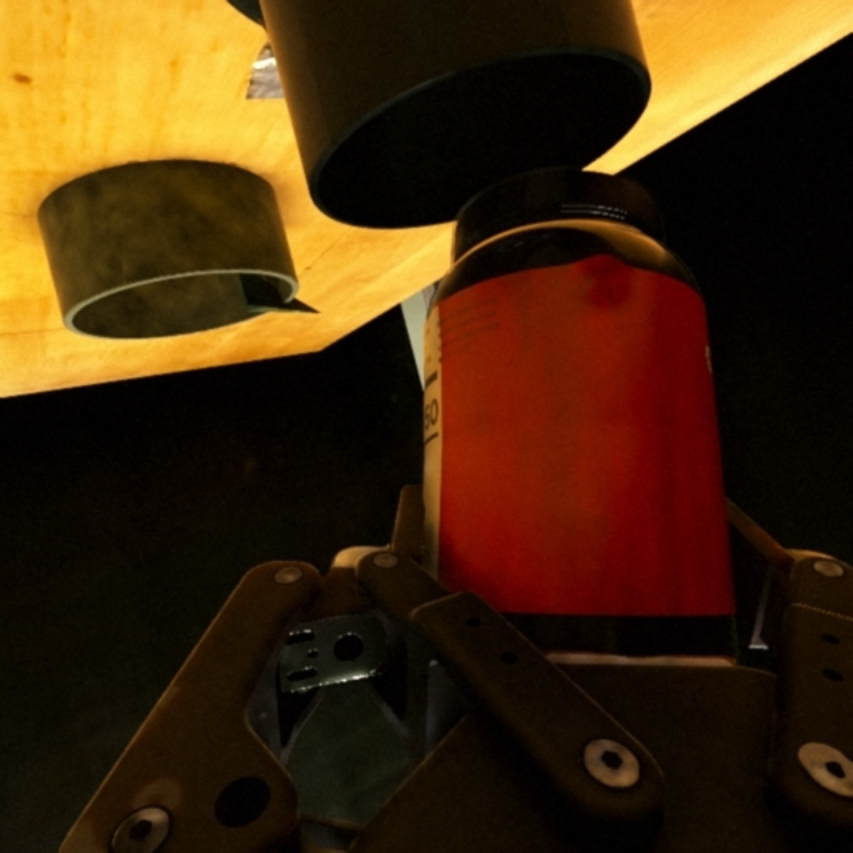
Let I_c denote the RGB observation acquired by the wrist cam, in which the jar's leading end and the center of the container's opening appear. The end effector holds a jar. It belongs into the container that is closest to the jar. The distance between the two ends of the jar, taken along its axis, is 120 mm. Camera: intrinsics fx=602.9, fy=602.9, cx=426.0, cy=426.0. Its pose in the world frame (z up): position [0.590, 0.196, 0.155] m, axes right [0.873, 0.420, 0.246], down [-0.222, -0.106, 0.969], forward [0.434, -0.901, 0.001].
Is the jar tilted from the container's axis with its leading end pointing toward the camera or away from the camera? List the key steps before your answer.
If it were straight, the jar would be seen about 76° from end-on
It's seen about 58° from end-on
Its back end leans 76 - 58 = 18° toward the camera, so its leading end points away from the camera
So: away

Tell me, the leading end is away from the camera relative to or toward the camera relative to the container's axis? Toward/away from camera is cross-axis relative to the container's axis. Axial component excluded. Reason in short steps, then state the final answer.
Leading end at x=552, y=232, container at x=476, y=161
Gap along the axis ≈ 14.2 mm
Pushed straight in, it lands at x=540, y=183
Its miss has a component of 41.0 px away from the camera
Scale that way ≈ 1.41 px/mm
Offset = 41.0 / 1.41 = 29.1 mm
So: away

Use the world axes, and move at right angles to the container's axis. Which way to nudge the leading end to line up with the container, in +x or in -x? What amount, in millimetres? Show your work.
Move right ≈ -13.9 mm, along [0.78, 0.63, 0.00]
Move away from the camera ≈ -29.0 mm, along [0.63, -0.78, 0.00]
x: -13.9 × 0.78 + -29.0 × 0.63 = -29.1 mm
So: -x, 29.1 mm

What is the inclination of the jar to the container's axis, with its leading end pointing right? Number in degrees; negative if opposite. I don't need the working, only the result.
11

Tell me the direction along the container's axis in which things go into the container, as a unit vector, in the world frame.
[0.00, 0.00, -1.00]

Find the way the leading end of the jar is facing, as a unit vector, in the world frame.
[0.34, -0.11, -0.94]
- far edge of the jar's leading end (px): x=555, y=280
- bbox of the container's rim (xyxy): [318, 55, 642, 227]
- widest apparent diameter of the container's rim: 342 px
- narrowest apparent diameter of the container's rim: 138 px
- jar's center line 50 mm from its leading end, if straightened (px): x=597, y=407
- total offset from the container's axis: 32.2 mm
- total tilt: 21°
